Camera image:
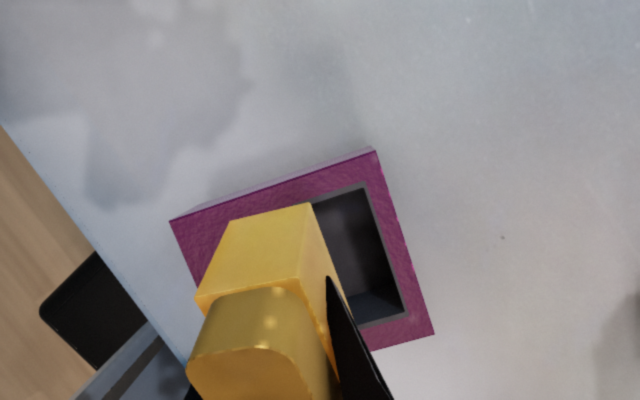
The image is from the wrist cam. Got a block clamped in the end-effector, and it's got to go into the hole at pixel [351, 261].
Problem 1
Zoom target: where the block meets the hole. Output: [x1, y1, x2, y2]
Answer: [90, 30, 460, 400]
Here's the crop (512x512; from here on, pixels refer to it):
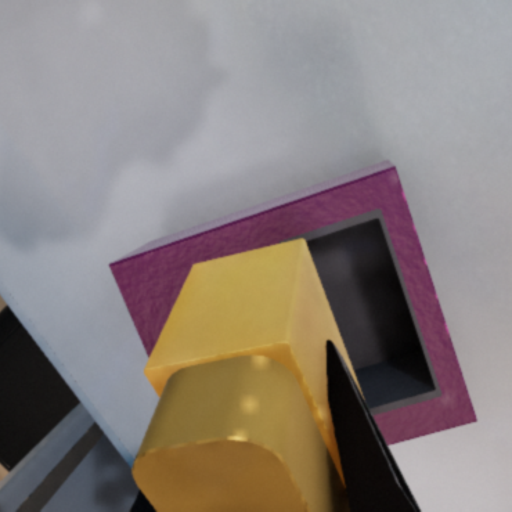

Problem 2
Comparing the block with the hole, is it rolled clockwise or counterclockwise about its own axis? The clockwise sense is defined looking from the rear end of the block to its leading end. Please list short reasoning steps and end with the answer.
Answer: Across its leading end, its midline runs from (235, 350) to (338, 330)
Matched to the hole, that would run from (237, 353) to (337, 327)
So it's rolled about 3° clockwise
Answer: Clockwise

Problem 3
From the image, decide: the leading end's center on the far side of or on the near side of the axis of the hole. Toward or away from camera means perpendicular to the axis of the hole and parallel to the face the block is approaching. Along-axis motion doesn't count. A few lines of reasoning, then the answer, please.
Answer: Leading end at (286, 340), hole at (361, 320)
Gap along the axis ≈ 32.7 mm
Pushed straight in, it lands at (298, 303)
Its miss has a component of 8.0 px to the near side
Scale that way ≈ 2.78 px/mm
Offset = 8.0 / 2.78 = 2.9 mm
Answer: Near side

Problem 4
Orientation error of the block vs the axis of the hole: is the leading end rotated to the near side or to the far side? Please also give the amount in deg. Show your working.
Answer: If it were straight, the block would be seen about 24° from end-on
It's seen about 42° from end-on
Its rear end leans 42 - 24 = 18° to the far side, so its leading end points to the near side
Answer: Near side, 18°

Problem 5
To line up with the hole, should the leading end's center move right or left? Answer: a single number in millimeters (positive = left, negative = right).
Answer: -22.2

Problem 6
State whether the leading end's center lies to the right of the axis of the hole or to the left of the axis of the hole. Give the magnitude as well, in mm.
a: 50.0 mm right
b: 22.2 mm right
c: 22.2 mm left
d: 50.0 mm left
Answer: c

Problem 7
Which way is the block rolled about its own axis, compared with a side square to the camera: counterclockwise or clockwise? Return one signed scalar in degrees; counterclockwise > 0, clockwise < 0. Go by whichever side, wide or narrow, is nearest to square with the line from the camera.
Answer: 26

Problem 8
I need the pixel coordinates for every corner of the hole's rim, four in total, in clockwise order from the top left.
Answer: (284, 248), (378, 217), (436, 389), (346, 415)

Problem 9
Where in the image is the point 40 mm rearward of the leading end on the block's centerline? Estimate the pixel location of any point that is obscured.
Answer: (266, 466)

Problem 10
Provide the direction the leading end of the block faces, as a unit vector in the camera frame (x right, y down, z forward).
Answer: [0.06, -0.51, 0.86]

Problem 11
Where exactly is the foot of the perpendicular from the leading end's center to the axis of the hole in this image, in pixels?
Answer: (363, 361)

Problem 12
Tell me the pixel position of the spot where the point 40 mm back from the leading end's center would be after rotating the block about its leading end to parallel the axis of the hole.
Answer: (261, 416)
